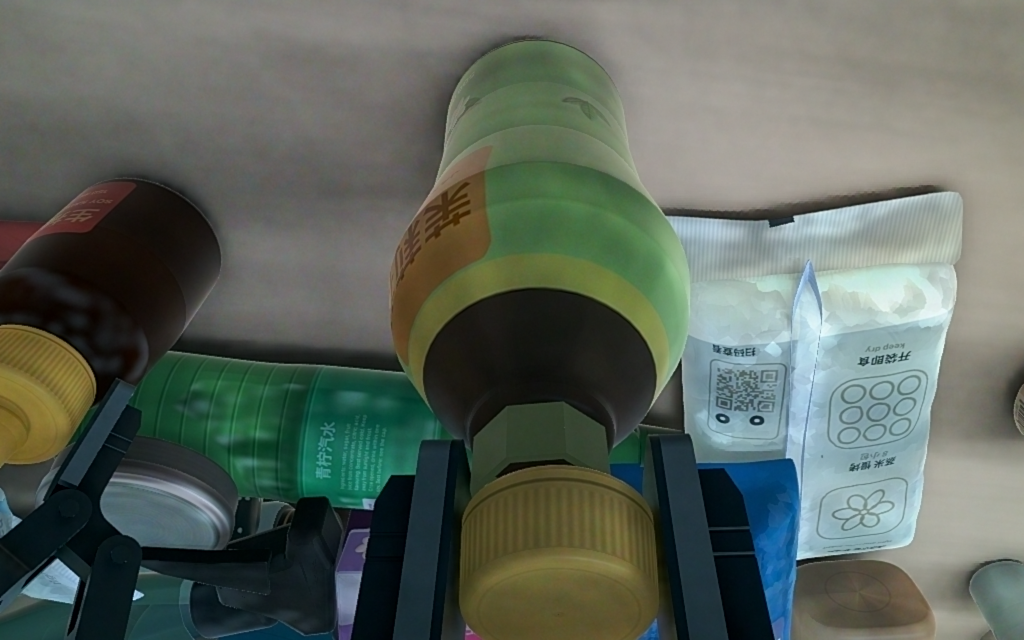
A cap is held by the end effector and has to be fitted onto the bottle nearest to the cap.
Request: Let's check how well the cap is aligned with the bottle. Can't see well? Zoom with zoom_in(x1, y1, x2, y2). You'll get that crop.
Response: zoom_in(380, 340, 680, 640)
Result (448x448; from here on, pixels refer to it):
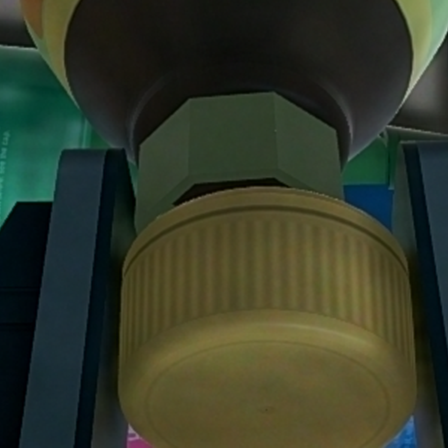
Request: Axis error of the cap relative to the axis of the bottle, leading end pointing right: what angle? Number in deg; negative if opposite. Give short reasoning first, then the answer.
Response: Leading end at (264, 274)
10 mm back along its center line: (266, 353)
If it were straight, that would be at (268, 349)
The difference has a component of 1.8 px left
At about 9.53 px/mm, that's 1.8 / 9.53 = 0.2 mm
Its back end leans asin(0.2 / 10) = 1° that way, so its leading end points right
Answer: 1
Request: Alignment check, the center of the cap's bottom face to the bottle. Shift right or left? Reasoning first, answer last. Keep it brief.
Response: Leading end at (264, 274), bottle at (243, 245)
Gap along the axis ≈ 7.0 mm
Pushed straight on, it lands at (262, 226)
Its miss has a component of 19.4 px right
Scale that way ≈ 8.51 px/mm
Offset = 19.4 / 8.51 = 2.3 mm
Answer: left
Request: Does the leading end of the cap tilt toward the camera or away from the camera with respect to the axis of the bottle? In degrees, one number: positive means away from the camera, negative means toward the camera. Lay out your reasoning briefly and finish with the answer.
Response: If it were straight, the cap would be seen about 50° from end-on
It's seen about 54° from end-on
Its back end leans 54 - 50 = 4° away from the camera, so its leading end points toward the camera
Answer: -4
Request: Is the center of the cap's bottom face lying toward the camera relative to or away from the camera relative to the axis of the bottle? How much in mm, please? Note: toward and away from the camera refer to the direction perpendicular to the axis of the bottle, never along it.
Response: toward, 3.1 mm
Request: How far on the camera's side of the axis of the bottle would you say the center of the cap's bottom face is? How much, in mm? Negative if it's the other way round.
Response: 3.1
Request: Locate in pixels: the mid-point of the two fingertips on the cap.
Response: (264, 234)
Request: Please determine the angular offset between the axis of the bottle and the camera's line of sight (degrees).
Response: 48°
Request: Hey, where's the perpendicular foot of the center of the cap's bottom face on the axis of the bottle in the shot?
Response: (245, 293)
